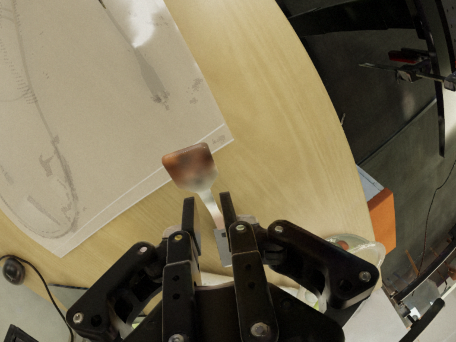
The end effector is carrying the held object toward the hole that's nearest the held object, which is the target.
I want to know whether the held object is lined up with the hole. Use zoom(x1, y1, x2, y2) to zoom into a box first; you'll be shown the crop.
zoom(180, 170, 280, 270)
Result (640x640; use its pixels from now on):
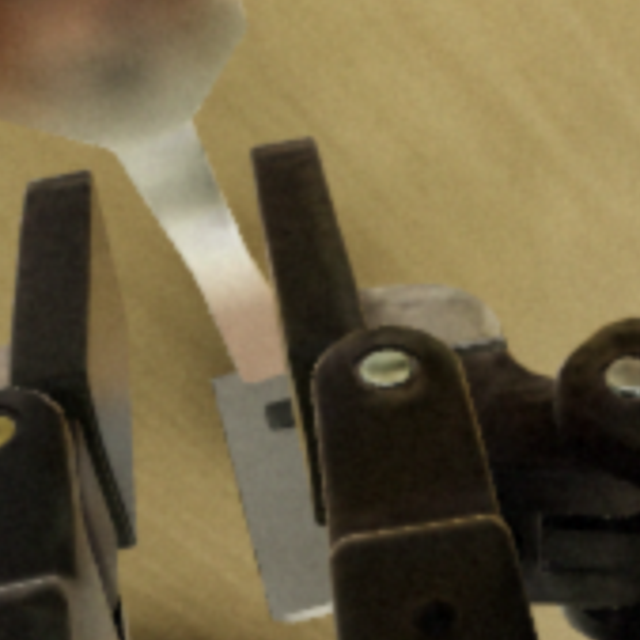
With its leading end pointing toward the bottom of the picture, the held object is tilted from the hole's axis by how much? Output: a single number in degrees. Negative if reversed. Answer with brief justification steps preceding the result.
Leading end at [277, 367]
50 mm back along its center line: [230, 282]
If it were straight, that would be at [227, 291]
The difference has a component of 8.5 px toward the top of the picture
At about 7.47 px/mm, that's 8.5 / 7.47 = 1.1 mm
Its back end leans asin(1.1 / 50) = 1° that way, so its leading end points toward the bottom of the picture
=> 1
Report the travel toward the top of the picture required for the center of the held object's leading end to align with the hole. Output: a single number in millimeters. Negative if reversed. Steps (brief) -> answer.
Leading end at [277, 367], hole at [302, 409]
Gap along the axis ≈ 49.4 mm
Pushed straight in, it lands at [309, 416]
Its miss has a component of 7.5 px toward the bottom of the picture
Scale that way ≈ 5.0 px/mm
Offset = 7.5 / 5.0 = 1.5 mm
=> 1.5
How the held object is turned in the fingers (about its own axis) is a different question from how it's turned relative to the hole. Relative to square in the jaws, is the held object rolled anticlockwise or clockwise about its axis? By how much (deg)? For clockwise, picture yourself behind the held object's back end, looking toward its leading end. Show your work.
Across its leading end, its midline runs from [245, 377] to [308, 356]
Square in the fingers, that would run from [244, 373] to [310, 361]
So it's rolled about 8° anticlockwise
=> Anticlockwise, 8°
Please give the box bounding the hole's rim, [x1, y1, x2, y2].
[263, 385, 341, 432]
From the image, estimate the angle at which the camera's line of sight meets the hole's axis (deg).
12°
